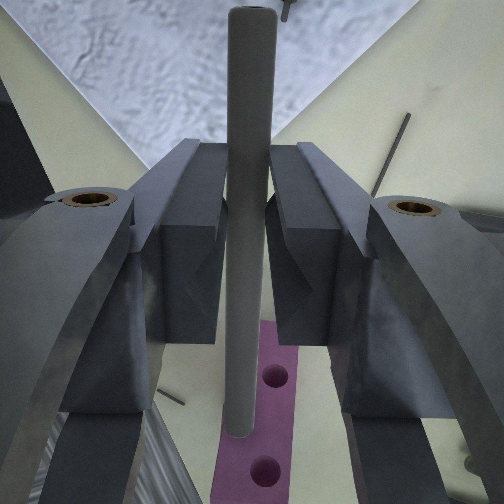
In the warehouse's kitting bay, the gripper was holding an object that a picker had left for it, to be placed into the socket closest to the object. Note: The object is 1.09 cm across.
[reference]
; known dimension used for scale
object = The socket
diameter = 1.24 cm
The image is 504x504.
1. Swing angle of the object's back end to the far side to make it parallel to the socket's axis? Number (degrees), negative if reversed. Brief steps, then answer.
Leading end at [239, 427]
50 mm back along its center line: [242, 322]
If it were straight, that would be at [242, 354]
The difference has a component of 34.5 px to the far side
At about 2.78 px/mm, that's 34.5 / 2.78 = 12.4 mm
Its back end leans asin(12.4 / 50) = 14° that way, so its leading end points to the near side
So: -14
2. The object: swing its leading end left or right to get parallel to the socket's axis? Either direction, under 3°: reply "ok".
ok
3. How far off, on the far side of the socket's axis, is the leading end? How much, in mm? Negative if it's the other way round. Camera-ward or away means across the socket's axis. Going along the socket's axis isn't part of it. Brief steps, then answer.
Leading end at [239, 427], socket at [265, 470]
Gap along the axis ≈ 28.3 mm
Pushed straight in, it lands at [237, 456]
Its miss has a component of 10.7 px to the far side
Scale that way ≈ 2.52 px/mm
Offset = 10.7 / 2.52 = 4.2 mm
So: 4.2
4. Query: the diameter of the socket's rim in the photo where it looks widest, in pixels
32 px
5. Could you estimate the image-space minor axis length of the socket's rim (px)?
30 px
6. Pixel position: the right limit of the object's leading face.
[253, 428]
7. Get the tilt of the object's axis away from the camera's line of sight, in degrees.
38°
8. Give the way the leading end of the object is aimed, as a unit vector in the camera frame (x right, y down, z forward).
[-0.04, 0.86, 0.52]
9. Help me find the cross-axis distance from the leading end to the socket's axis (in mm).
12.5 mm
